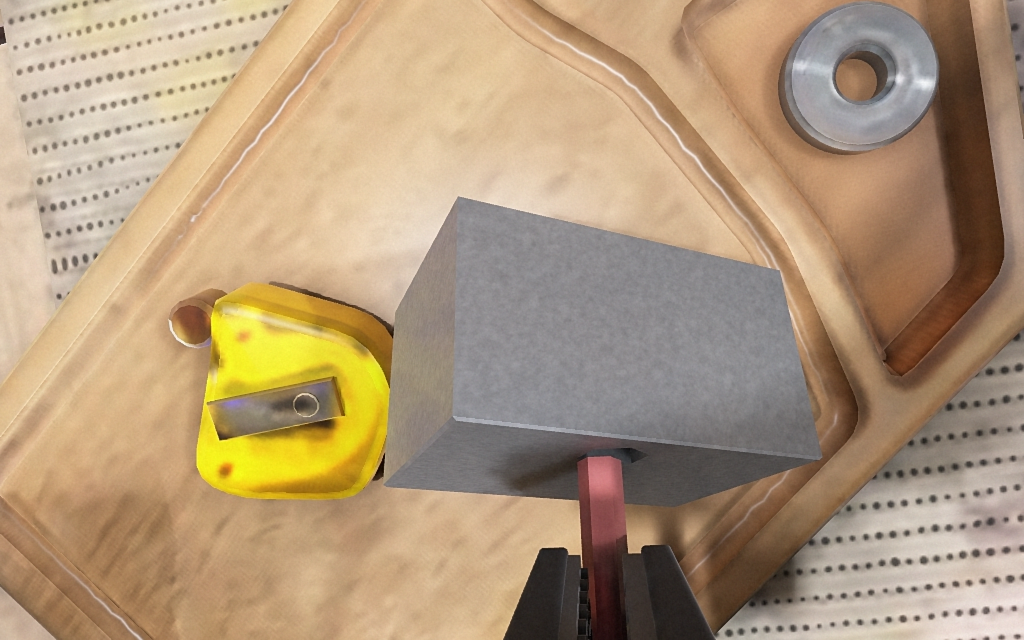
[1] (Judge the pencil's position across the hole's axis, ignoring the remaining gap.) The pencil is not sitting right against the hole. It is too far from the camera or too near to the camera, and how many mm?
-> Too near to the camera, by 2.3 mm.
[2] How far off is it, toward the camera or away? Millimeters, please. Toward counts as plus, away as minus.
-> +2.3 mm
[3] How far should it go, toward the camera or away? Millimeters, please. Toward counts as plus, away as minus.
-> -2.3 mm
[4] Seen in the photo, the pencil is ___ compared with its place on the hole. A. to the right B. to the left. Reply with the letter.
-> B
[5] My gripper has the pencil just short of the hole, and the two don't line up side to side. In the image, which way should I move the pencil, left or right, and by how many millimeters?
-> Right, 2.5 mm
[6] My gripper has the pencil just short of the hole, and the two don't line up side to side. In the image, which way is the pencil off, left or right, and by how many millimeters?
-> Left, 2.5 mm
